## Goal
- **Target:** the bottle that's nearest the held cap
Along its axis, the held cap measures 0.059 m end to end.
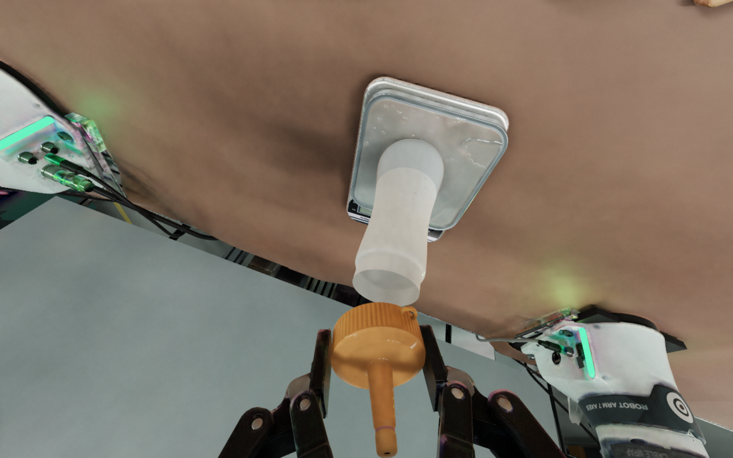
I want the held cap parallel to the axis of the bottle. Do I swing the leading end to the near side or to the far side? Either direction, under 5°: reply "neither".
near side
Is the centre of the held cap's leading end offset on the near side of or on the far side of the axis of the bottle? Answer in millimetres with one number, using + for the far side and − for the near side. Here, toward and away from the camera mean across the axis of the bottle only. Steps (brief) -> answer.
Leading end at (376, 334), bottle at (388, 273)
Gap along the axis ≈ 45.4 mm
Pushed straight on, it lands at (389, 273)
Its miss has a component of 0.4 px to the near side
Scale that way ≈ 0.75 px/mm
Offset = 0.4 / 0.75 = 0.5 mm
=> -0.5
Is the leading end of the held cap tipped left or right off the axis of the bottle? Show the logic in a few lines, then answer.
Leading end at (376, 334)
50 mm back along its center line: (384, 428)
If it were straight, that would be at (354, 436)
The difference has a component of 26.8 px right
At about 2.2 px/mm, that's 26.8 / 2.2 = 12.2 mm
Its tail end leans asin(12.2 / 50) = 14° that way, so its leading end points left
=> left
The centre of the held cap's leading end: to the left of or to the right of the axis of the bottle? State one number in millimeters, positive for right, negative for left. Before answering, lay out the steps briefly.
Leading end at (376, 334), bottle at (388, 273)
Gap along the axis ≈ 45.4 mm
Pushed straight on, it lands at (389, 273)
Its miss has a component of 1.3 px right
Scale that way ≈ 1.38 px/mm
Offset = 1.3 / 1.38 = 0.9 mm
=> 0.9
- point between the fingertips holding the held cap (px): (376, 335)
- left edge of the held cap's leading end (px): (332, 331)
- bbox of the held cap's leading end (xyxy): [332, 302, 419, 362]
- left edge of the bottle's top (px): (355, 265)
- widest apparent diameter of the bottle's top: 69 px
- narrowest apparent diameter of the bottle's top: 38 px
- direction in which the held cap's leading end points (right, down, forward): [-0.04, -0.46, 0.89]
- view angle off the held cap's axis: 50°
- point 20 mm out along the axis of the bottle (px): (382, 297)
